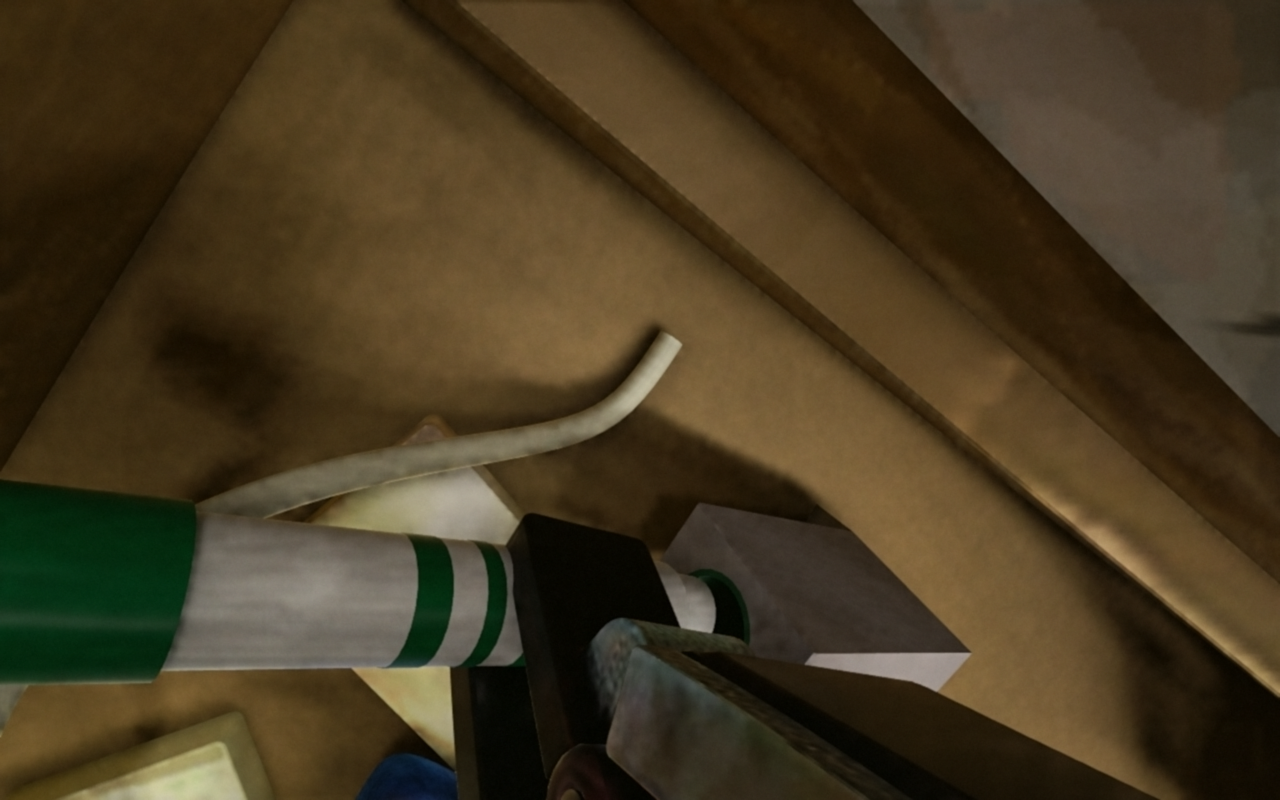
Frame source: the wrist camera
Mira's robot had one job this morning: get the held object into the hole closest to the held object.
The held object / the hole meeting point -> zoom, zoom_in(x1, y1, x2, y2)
zoom_in(360, 260, 900, 800)
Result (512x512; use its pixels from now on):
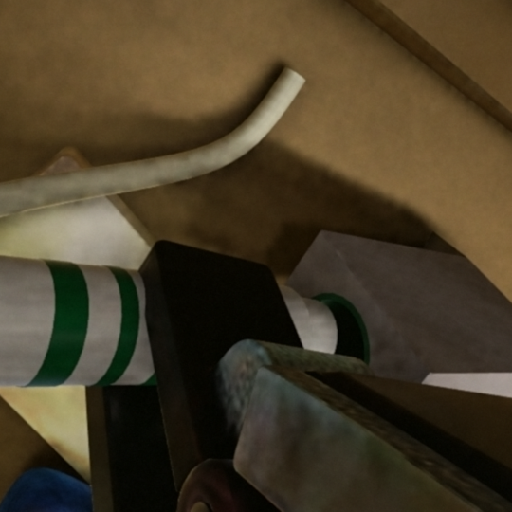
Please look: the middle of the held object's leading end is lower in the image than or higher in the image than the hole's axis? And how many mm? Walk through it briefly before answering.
Leading end at (312, 334), hole at (326, 350)
Gap along the axis ≈ 2.4 mm
Pushed straight in, it lands at (321, 334)
Its miss has a component of 15.0 px toward the top of the picture
Scale that way ≈ 5.39 px/mm
Offset = 15.0 / 5.39 = 2.8 mm
=> higher, 2.8 mm
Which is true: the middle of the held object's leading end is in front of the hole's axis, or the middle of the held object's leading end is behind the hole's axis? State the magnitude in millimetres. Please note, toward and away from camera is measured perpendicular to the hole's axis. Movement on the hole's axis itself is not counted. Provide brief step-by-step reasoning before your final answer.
Leading end at (312, 334), hole at (326, 350)
Gap along the axis ≈ 2.4 mm
Pushed straight in, it lands at (321, 334)
Its miss has a component of 5.6 px away from the viewer
Scale that way ≈ 3.75 px/mm
Offset = 5.6 / 3.75 = 1.5 mm
=> behind, 1.5 mm
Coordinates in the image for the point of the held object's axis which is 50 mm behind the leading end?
(72, 323)
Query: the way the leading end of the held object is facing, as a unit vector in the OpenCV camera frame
[0.75, 0.22, 0.63]
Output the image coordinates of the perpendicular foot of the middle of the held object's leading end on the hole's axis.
(317, 349)
